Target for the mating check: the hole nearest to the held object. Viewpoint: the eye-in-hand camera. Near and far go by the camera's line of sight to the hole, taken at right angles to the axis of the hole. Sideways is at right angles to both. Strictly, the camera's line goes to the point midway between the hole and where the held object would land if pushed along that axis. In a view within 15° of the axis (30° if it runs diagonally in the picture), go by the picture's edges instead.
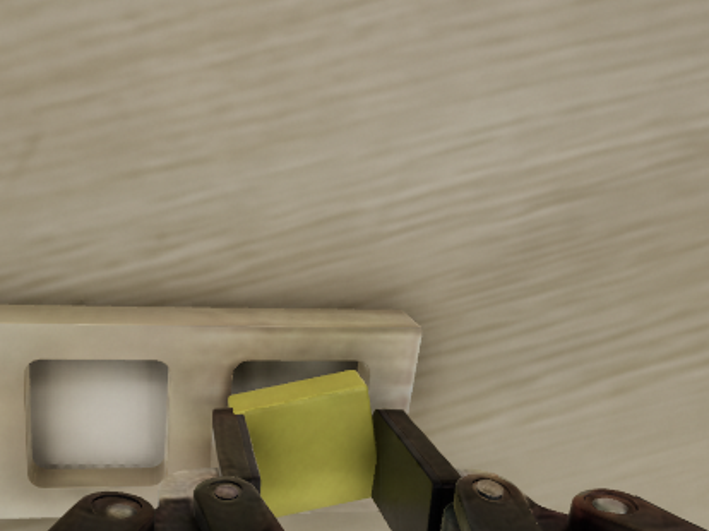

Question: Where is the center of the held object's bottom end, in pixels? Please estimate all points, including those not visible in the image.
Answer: (300, 435)
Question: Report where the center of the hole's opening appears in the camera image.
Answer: (296, 424)
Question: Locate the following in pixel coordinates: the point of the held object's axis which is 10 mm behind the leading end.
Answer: (308, 454)
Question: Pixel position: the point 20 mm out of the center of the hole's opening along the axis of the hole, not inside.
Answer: (316, 466)
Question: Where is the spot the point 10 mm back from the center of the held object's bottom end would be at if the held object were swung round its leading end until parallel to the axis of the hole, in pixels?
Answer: (310, 456)
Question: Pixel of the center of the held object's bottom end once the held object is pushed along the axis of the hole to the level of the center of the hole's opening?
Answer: (293, 420)
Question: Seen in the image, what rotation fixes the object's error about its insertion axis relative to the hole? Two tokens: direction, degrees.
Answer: clockwise 14.2
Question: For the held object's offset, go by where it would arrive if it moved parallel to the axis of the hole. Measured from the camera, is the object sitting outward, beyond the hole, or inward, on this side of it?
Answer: Inward
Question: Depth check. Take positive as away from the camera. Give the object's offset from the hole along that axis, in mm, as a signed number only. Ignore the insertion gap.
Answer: -2
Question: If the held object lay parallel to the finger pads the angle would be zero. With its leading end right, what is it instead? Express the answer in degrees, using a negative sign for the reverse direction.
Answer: -0.2
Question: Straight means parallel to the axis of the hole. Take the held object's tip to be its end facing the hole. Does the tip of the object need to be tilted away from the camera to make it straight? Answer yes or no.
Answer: no
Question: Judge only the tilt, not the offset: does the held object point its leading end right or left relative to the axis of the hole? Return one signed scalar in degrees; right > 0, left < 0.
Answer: 1.0
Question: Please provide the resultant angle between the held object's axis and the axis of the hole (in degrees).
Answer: 3.3°
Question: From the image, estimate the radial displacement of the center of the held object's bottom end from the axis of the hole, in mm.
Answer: 2 mm
